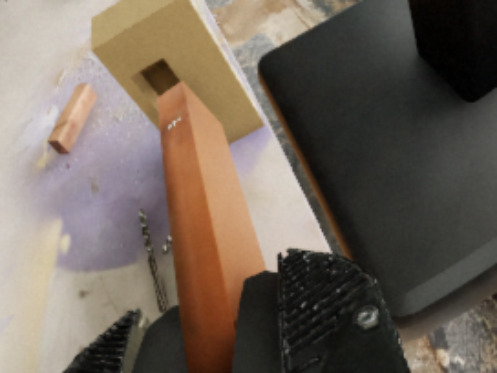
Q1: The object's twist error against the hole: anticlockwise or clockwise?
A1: The twist error is anticlockwise.
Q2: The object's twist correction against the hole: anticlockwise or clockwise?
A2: The twist correction is clockwise.
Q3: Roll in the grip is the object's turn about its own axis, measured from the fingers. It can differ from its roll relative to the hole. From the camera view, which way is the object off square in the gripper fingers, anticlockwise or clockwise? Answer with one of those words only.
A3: anticlockwise
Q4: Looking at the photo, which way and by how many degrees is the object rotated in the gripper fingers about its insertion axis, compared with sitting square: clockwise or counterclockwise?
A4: counterclockwise, 8°
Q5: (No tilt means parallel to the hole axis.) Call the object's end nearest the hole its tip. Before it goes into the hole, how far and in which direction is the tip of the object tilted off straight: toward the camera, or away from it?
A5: 7° away from the camera
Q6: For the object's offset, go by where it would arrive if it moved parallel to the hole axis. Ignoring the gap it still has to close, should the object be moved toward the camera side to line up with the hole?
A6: Yes
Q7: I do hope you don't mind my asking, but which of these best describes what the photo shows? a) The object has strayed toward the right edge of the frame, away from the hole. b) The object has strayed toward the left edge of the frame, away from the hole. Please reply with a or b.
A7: a
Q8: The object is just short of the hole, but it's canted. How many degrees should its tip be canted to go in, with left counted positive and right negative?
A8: +3°
